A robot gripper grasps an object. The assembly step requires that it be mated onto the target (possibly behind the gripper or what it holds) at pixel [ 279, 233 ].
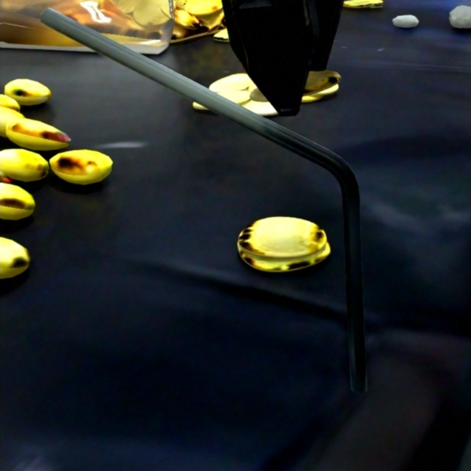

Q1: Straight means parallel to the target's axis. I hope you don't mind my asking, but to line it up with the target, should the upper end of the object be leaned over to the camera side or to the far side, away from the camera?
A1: Camera side
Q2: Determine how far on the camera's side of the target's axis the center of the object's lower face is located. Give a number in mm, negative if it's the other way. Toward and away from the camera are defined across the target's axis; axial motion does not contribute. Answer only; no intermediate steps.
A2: -4.4
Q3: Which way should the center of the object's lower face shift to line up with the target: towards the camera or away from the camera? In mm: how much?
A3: 4.4 mm towards
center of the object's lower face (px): (295, 91)
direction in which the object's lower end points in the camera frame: [0.22, 0.91, 0.34]
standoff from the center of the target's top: 53.0 mm
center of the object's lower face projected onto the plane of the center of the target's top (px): (296, 228)
